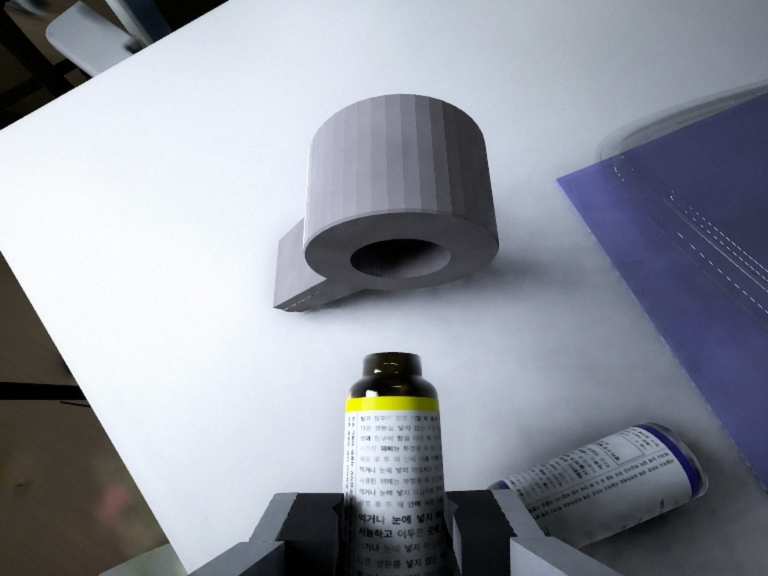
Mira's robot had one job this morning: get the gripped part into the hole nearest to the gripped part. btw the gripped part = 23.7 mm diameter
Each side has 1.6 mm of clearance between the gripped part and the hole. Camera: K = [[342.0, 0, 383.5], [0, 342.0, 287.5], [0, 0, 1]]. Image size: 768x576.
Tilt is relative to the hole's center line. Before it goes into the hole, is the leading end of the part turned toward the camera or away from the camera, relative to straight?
away
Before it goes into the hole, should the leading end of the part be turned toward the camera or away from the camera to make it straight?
toward
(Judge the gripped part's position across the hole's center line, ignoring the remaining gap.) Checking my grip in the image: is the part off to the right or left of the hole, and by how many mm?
Left, 3 mm
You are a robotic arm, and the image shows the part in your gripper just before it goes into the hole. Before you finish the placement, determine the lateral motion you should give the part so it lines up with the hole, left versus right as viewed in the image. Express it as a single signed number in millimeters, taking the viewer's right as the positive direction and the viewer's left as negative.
+3 mm
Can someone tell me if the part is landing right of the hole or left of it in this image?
It's landing left of it.
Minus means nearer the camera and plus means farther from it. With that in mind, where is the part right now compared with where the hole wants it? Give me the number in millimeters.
+8 mm
